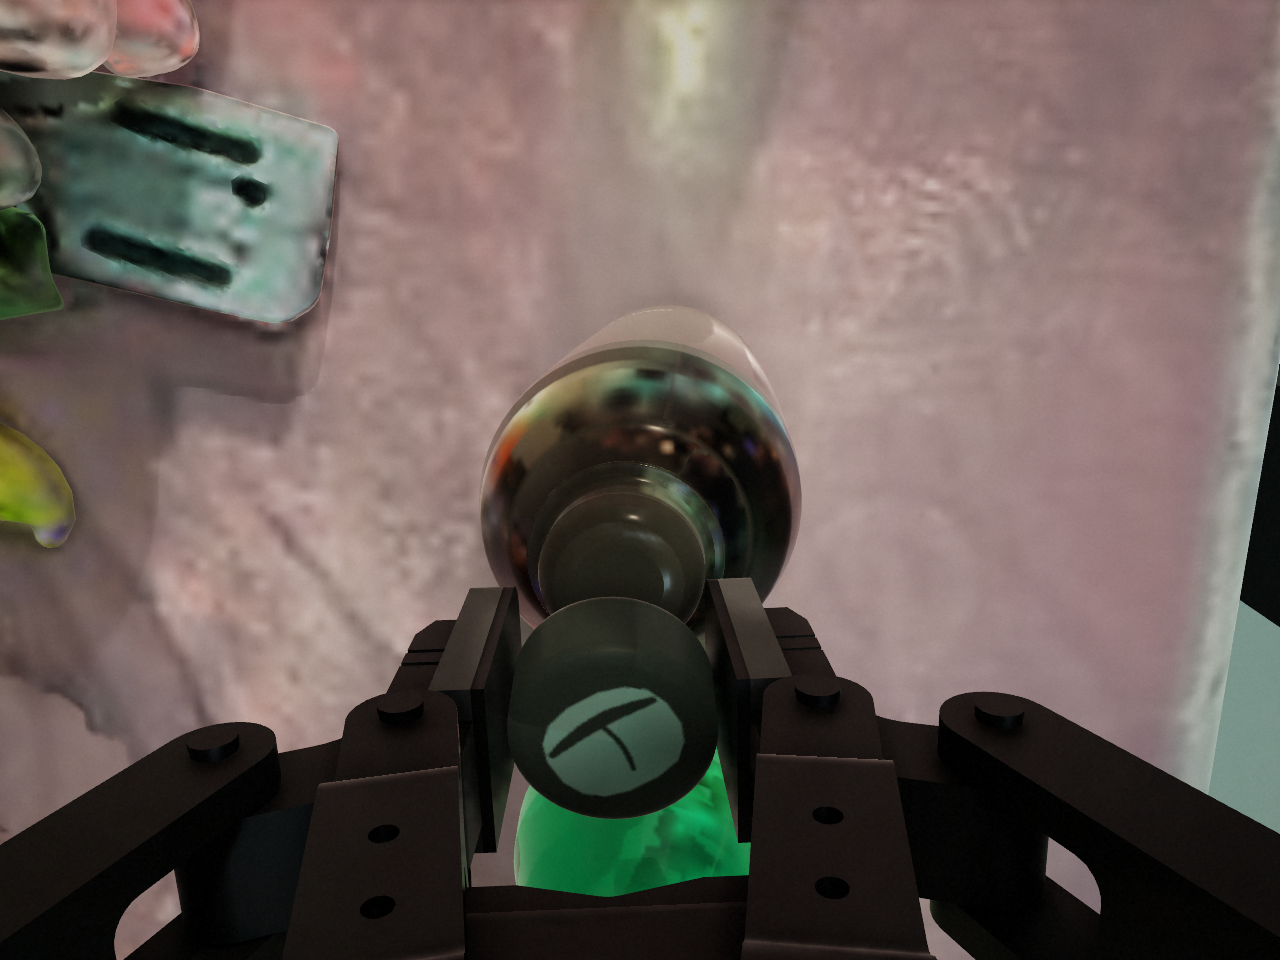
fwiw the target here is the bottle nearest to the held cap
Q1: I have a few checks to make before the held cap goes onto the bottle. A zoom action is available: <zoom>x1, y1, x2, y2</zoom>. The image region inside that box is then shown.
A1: <zoom>430, 420, 870, 860</zoom>
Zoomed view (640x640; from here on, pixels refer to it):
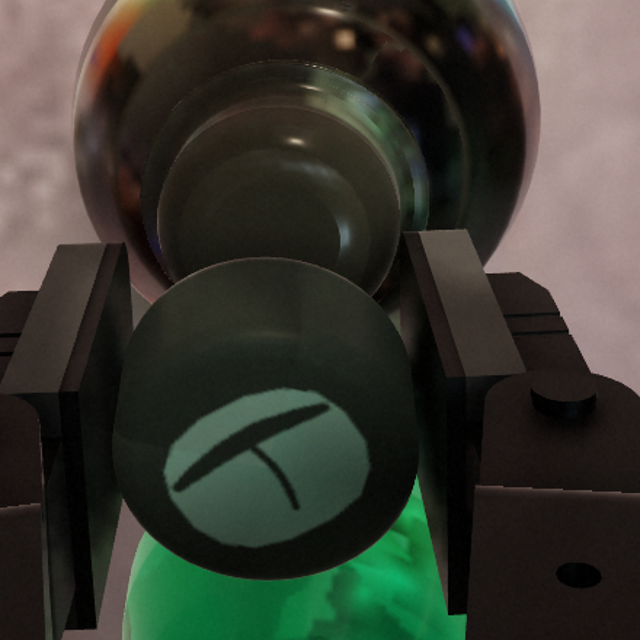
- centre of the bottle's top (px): (273, 243)
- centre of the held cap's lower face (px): (267, 374)
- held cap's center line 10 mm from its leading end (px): (268, 434)
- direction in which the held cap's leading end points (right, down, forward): [-0.03, -0.39, 0.92]
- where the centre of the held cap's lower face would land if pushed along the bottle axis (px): (270, 353)
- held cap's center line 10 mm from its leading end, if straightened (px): (260, 420)

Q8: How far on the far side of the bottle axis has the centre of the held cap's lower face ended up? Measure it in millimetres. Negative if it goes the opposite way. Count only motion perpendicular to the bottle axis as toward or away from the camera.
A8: 12

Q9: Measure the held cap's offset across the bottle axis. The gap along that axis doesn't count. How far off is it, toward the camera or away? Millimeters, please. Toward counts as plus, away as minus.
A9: -12 mm

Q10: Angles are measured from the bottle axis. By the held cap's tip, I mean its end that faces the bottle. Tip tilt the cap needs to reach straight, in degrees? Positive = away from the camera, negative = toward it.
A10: +8°
